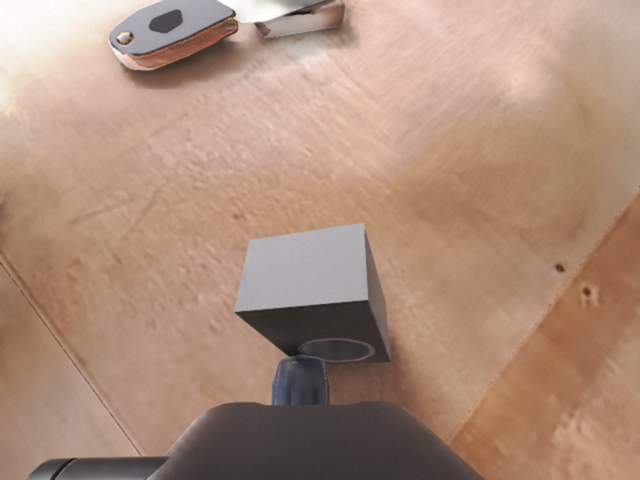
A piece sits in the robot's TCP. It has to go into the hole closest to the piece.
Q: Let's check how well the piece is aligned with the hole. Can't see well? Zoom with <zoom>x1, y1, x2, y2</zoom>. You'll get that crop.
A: <zoom>180, 240, 420, 480</zoom>
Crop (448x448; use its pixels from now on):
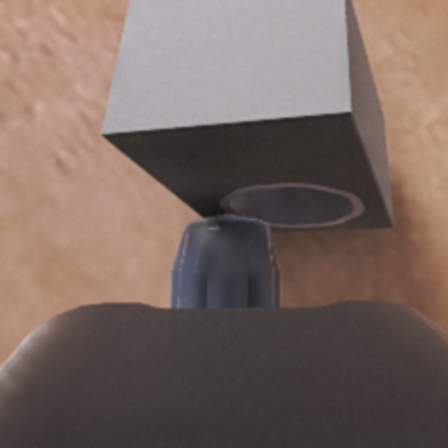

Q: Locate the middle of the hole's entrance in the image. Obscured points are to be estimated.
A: [291, 207]

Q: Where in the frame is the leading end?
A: [227, 213]

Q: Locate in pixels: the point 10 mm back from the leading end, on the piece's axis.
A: [226, 254]

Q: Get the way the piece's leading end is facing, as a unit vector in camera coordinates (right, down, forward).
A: [0.00, -0.94, 0.35]

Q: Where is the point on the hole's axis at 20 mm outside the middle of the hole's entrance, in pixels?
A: [291, 289]

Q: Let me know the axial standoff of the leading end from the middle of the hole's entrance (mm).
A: 2.0

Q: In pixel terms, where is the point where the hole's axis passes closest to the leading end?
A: [291, 215]

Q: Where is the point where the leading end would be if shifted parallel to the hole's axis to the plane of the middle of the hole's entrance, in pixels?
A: [227, 206]

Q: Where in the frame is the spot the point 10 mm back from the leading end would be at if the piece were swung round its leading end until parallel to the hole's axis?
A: [224, 253]

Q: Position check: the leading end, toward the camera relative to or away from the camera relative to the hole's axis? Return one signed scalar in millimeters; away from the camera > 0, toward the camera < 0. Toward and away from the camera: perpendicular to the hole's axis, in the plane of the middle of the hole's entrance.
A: 1.2

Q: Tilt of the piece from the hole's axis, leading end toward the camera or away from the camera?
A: toward

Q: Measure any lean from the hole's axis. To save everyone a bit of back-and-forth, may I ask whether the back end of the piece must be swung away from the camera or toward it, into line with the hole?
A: Toward
